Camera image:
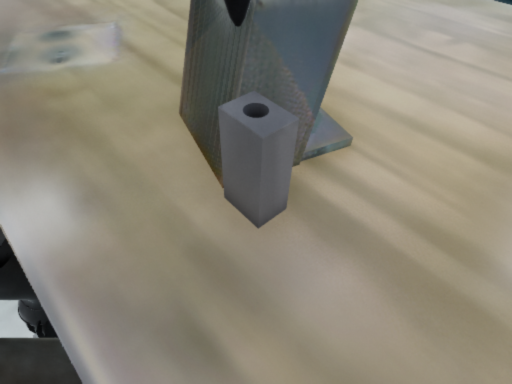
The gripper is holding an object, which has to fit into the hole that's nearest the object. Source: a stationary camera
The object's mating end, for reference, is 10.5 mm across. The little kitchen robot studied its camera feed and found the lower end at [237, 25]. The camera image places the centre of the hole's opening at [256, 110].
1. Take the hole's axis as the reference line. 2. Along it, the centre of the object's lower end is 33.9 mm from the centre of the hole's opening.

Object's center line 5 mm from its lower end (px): [237, 10]
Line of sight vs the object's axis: 69 degrees
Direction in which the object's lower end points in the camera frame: [-0.02, 0.67, 0.74]
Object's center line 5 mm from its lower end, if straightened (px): [237, 10]
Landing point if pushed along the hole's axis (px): [239, 106]
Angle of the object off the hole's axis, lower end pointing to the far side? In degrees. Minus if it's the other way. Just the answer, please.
1
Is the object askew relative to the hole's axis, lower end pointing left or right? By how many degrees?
1 degree right
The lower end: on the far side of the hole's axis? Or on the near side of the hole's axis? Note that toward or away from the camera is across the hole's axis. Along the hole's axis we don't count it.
Far side
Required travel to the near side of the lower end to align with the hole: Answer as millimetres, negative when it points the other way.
3
